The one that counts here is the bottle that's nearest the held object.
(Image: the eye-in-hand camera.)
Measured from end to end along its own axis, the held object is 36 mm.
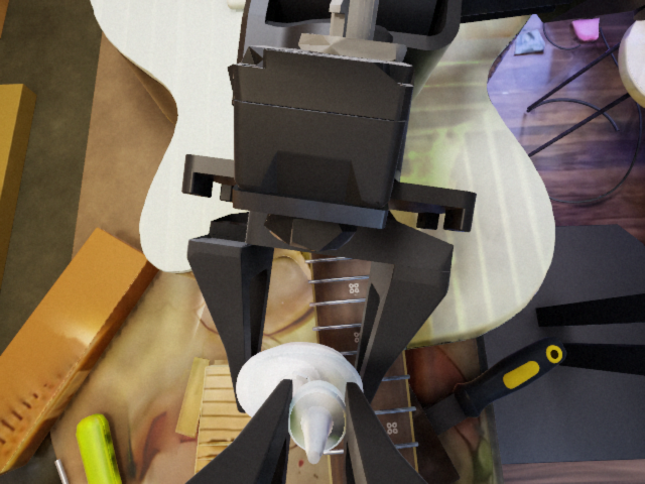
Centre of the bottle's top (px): (293, 394)
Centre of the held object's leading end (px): (318, 409)
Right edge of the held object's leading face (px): (346, 409)
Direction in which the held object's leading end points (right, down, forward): [0.01, 0.19, 0.98]
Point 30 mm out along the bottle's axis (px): (282, 415)
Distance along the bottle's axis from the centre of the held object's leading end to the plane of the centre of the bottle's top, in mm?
Unclear when looking along the axis: about 2 to 15 mm. A look from the side would settle it.
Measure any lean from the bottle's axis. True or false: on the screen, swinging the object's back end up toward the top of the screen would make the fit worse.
False
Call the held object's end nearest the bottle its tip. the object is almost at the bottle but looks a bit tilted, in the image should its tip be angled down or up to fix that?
its tip should be angled down.
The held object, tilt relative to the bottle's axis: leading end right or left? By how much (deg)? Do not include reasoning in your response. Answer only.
1° right
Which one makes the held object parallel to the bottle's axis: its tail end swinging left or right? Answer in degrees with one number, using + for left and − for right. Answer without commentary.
-1
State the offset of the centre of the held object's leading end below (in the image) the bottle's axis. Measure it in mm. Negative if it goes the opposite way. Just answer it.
3.6
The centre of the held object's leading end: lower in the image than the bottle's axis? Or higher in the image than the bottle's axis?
Lower
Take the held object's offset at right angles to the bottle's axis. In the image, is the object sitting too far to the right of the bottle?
Yes
